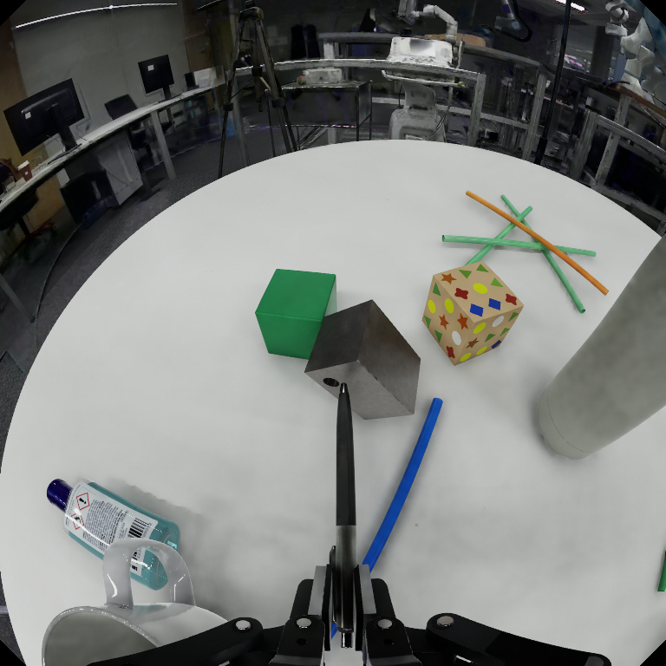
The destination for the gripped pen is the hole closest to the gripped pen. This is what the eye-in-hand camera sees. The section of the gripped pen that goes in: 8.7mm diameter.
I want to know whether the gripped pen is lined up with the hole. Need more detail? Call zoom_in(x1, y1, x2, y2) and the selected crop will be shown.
zoom_in(290, 340, 390, 440)
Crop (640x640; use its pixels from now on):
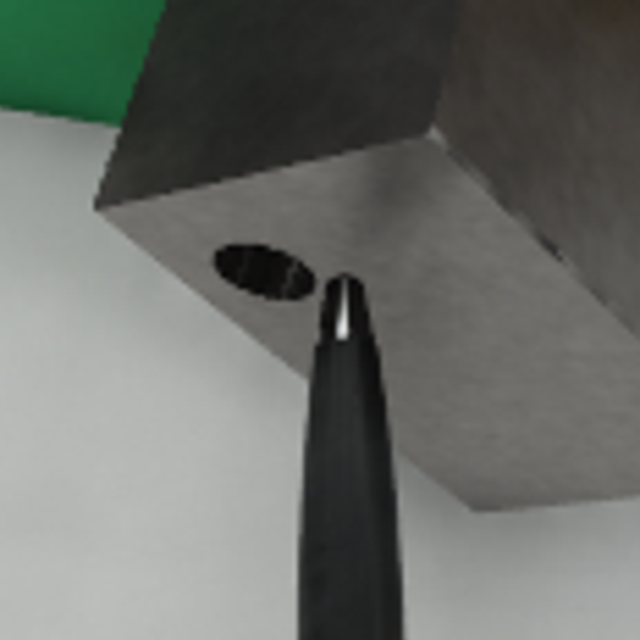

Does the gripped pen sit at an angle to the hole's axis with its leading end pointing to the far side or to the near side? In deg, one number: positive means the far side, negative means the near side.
5

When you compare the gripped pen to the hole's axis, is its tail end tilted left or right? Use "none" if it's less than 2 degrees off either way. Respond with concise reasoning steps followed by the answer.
Leading end at x=344, y=281
20 mm back along its center line: x=348, y=488
If it were straight, that would be at x=287, y=488
The difference has a component of 58.0 px right
At about 12.19 px/mm, that's 58.0 / 12.19 = 4.8 mm
Its tail end leans asin(4.8 / 20) = 14° that way, so its leading end points left
Final answer: Right

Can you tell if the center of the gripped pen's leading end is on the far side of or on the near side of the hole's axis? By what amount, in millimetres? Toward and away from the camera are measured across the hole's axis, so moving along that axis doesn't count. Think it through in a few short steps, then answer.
Leading end at x=344, y=281, hole at x=264, y=272
Gap along the axis ≈ 3.4 mm
Pushed straight in, it lands at x=353, y=249
Its miss has a component of 46.8 px to the near side
Scale that way ≈ 5.34 px/mm
Offset = 46.8 / 5.34 = 8.8 mm
Final answer: Near side, 8.8 mm

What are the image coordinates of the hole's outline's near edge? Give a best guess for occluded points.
x=270, y=247

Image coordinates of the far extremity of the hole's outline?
x=258, y=296

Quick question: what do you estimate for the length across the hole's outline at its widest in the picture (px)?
108 px

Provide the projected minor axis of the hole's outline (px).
51 px

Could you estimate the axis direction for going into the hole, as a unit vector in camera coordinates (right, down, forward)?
[0.25, -0.76, 0.60]

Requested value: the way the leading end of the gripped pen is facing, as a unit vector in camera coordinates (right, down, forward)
[0.00, -0.75, 0.66]

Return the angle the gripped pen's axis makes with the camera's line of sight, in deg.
58 degrees

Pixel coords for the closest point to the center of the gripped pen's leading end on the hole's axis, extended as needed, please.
x=255, y=303
